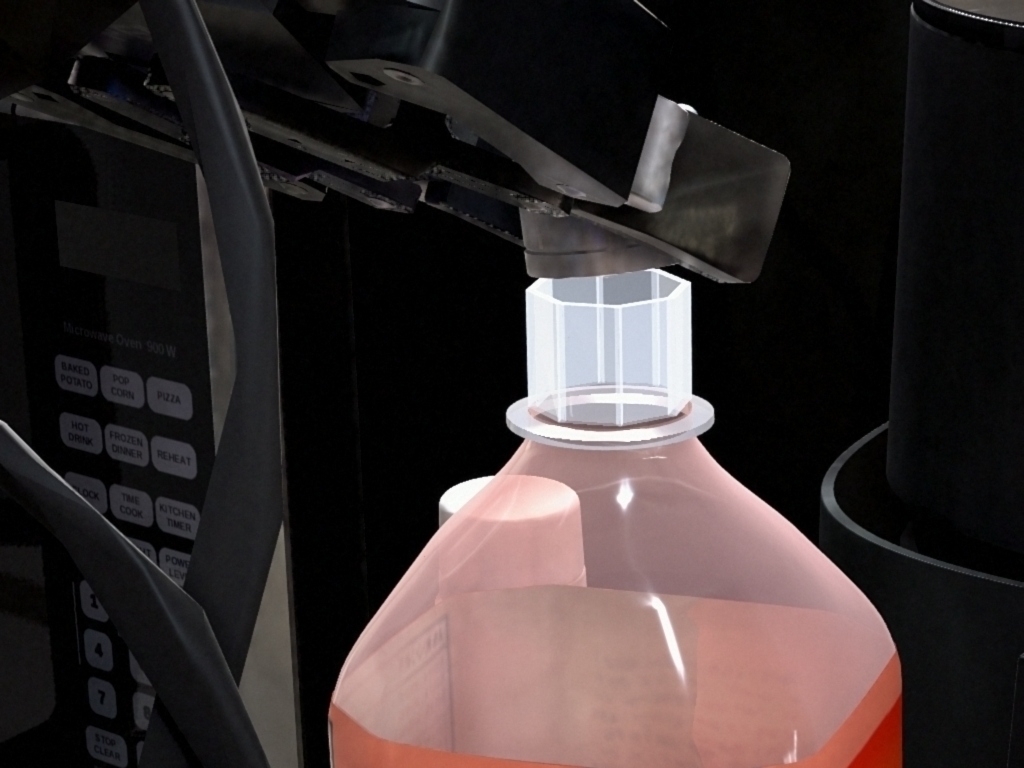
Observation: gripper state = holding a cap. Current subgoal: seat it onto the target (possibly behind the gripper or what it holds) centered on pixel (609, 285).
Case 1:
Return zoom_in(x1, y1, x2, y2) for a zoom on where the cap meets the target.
zoom_in(460, 120, 770, 430)
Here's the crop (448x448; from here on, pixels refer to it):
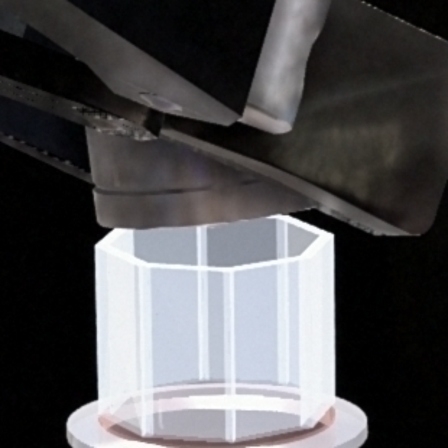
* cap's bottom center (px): (239, 205)
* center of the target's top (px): (216, 239)
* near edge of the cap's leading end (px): (238, 225)
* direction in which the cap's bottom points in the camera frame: [0.17, 0.97, 0.16]
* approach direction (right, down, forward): [0.04, 0.96, 0.29]
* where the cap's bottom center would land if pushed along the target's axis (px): (240, 231)
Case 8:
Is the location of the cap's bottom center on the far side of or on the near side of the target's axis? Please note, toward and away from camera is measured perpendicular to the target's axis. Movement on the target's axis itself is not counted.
far side
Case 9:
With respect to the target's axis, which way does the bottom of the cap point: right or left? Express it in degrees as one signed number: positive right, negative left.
+8
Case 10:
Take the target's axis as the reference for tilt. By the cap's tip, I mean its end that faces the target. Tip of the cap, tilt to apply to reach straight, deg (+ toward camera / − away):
-7°
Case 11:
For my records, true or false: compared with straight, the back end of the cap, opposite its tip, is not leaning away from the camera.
False
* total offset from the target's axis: 4 mm
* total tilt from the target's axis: 10°
